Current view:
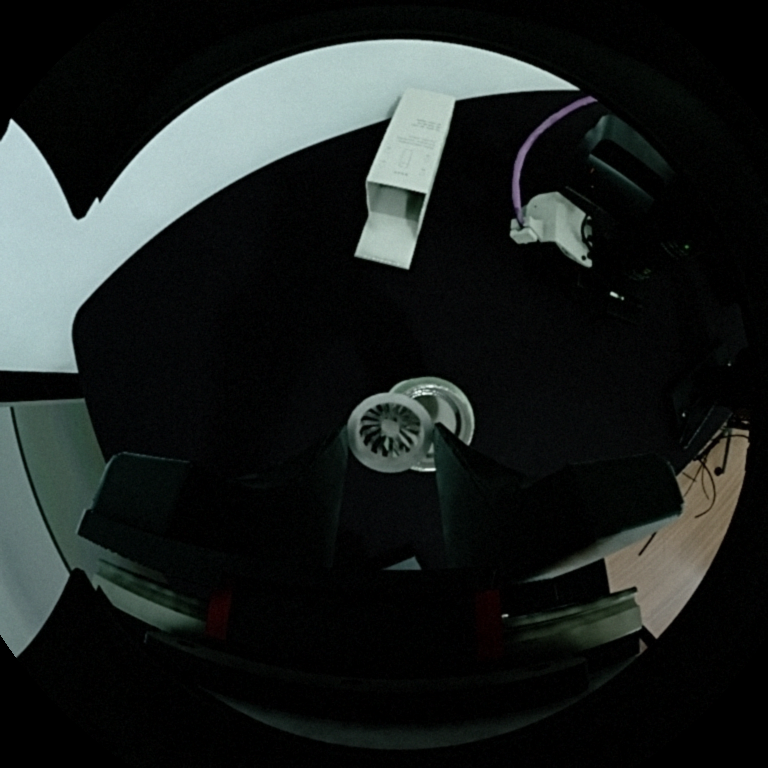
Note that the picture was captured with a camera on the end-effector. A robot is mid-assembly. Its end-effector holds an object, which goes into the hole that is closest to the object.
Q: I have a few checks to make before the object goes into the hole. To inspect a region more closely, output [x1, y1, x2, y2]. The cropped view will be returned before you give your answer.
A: [270, 270, 550, 550]
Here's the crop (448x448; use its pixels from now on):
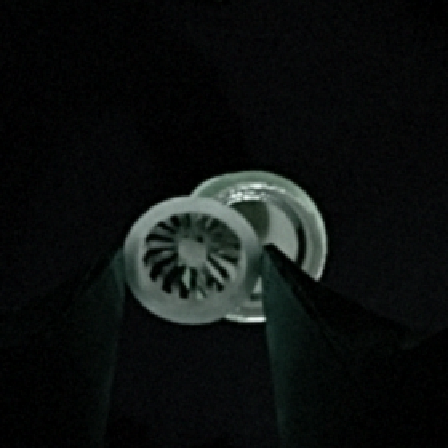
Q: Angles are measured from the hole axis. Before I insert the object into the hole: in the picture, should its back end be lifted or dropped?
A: Lifted
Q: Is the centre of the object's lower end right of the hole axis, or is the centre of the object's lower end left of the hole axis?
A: Left
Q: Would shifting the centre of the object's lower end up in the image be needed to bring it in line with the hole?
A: No
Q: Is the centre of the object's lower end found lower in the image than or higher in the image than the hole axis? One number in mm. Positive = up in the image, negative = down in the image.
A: +5.5
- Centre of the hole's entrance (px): (257, 253)
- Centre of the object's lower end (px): (193, 243)
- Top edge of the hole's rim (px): (258, 187)
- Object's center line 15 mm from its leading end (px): (192, 261)
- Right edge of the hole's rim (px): (321, 252)
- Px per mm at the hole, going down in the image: 2.7
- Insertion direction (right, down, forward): [0.02, 0.00, 1.00]
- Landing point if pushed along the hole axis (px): (193, 238)
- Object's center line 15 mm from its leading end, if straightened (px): (193, 249)
